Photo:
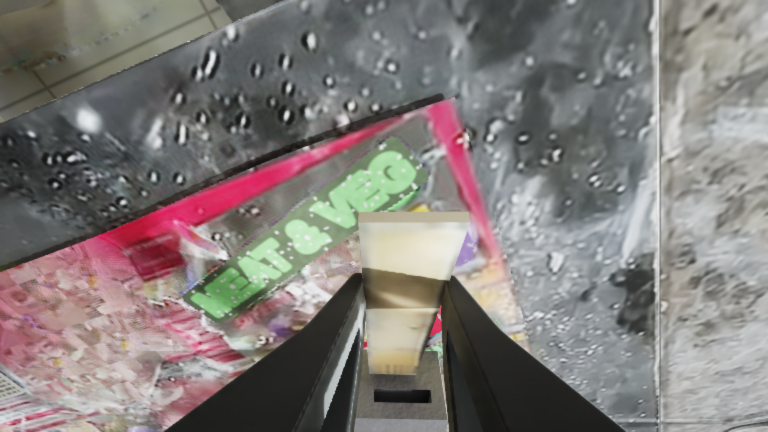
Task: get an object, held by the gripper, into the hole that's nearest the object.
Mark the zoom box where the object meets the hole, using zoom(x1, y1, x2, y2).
zoom(300, 192, 540, 432)
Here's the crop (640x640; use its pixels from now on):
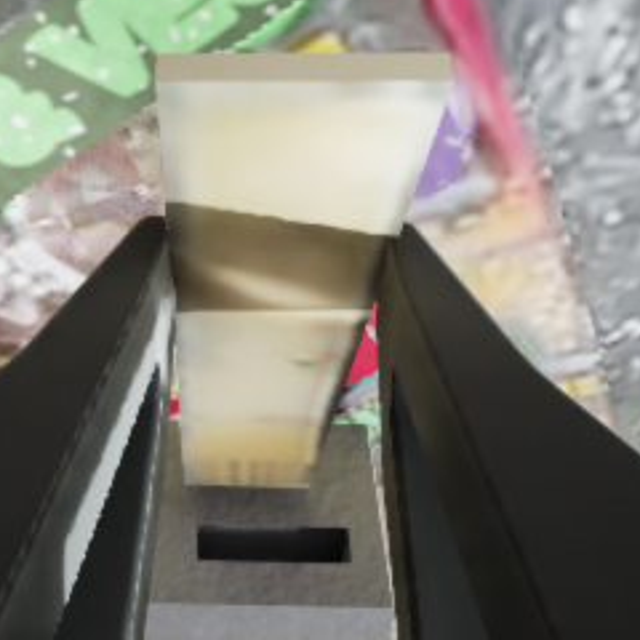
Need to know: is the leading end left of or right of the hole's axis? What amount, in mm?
Left, 5.6 mm
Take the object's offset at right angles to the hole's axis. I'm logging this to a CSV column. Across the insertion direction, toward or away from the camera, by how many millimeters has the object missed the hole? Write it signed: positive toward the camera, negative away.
-11.0
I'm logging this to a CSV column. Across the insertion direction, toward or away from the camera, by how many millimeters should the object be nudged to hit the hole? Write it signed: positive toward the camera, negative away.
11.0
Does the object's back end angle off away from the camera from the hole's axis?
No
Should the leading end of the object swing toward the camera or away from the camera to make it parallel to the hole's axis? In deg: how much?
Toward, 25°
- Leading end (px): [246, 478]
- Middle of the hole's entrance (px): [273, 543]
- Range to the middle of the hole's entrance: 19.8 cm
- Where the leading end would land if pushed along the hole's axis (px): [246, 484]
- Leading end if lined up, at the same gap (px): [274, 537]
